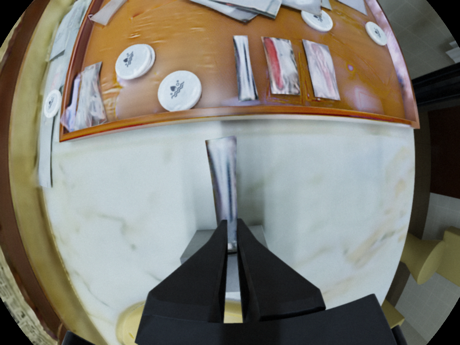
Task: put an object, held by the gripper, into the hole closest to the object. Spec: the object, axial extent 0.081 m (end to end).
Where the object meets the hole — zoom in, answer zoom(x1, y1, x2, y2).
zoom(160, 180, 280, 300)
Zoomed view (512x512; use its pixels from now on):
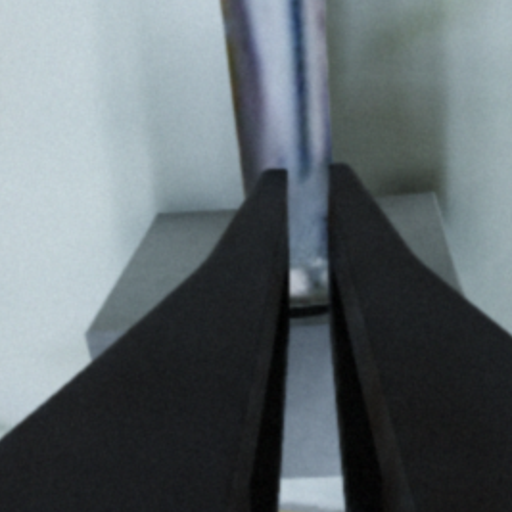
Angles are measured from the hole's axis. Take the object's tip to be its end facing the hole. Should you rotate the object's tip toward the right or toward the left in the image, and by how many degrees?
Toward the right, 2°
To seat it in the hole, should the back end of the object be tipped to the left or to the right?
left
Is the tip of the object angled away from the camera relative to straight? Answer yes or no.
yes
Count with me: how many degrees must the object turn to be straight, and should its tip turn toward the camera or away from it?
15 degrees, toward the camera.
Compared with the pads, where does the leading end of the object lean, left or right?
Right
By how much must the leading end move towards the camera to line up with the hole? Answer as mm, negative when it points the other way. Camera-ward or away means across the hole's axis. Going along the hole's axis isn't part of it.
-4.7
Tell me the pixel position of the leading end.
[300, 308]
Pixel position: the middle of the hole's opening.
[303, 309]
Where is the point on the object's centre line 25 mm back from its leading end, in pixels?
[290, 191]
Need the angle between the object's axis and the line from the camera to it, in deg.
45
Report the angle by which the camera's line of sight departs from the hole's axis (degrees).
60
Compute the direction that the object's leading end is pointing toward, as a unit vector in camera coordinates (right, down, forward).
[0.06, 0.94, 0.33]
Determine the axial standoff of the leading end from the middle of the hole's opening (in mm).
3.0
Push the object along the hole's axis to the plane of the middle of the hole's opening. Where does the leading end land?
[302, 322]
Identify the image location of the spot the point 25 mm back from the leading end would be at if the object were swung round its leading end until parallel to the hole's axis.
[283, 173]
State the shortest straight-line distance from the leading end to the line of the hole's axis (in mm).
4.7
